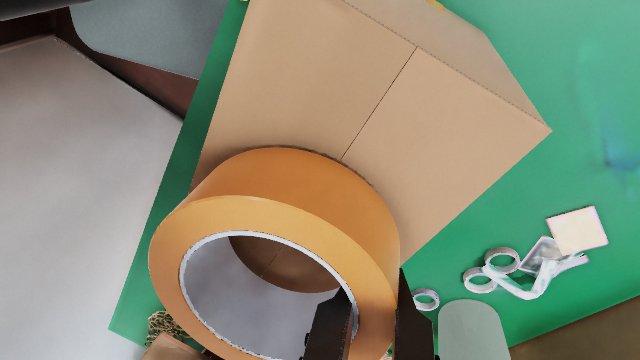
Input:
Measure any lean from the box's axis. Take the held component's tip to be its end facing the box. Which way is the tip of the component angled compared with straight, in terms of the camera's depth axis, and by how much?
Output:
Away from the camera, 5°
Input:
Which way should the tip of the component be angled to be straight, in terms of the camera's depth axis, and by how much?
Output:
Toward the camera, 5°
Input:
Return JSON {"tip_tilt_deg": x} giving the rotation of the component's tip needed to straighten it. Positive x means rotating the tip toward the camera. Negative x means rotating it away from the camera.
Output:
{"tip_tilt_deg": 5}
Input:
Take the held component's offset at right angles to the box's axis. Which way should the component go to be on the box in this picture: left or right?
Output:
left
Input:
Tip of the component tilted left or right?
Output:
Right
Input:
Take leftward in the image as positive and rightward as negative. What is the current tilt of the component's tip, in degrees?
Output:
-2°
